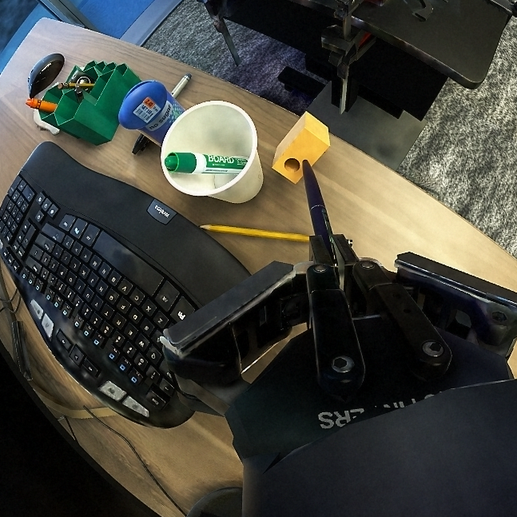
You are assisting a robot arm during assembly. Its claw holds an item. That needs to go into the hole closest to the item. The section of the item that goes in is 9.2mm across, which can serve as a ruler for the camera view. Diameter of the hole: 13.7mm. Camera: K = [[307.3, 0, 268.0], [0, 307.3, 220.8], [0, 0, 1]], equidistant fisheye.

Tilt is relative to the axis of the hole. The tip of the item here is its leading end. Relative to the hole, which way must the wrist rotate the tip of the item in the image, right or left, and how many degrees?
Right, 9 degrees
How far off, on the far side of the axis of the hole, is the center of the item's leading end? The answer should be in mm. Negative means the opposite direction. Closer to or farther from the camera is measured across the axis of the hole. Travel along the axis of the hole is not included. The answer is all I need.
-8
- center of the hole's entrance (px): (292, 165)
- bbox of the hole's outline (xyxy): [284, 158, 300, 172]
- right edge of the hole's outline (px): (300, 166)
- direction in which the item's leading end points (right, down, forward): [-0.02, -0.61, 0.80]
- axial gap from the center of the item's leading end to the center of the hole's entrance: 8 mm
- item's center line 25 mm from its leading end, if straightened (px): (304, 176)
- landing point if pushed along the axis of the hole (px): (305, 158)
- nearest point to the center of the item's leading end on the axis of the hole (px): (291, 169)
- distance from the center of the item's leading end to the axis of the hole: 14 mm
